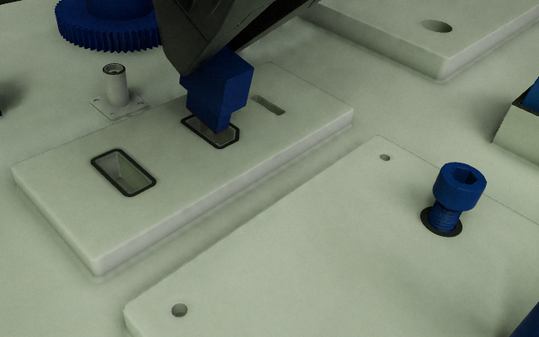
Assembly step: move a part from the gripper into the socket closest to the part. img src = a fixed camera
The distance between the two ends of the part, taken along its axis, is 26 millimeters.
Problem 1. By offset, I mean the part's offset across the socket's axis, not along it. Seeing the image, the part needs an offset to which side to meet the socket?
The right
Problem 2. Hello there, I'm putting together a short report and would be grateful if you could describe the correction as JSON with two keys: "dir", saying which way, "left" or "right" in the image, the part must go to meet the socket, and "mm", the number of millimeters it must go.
{"dir": "right", "mm": 1.2}
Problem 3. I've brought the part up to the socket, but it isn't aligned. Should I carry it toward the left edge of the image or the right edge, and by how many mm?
The right edge, 1.2 mm
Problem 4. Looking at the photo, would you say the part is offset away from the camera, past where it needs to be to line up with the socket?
Yes
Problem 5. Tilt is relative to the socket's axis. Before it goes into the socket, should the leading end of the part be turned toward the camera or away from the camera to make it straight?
toward
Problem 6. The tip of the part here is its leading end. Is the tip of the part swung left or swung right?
It's swung left.
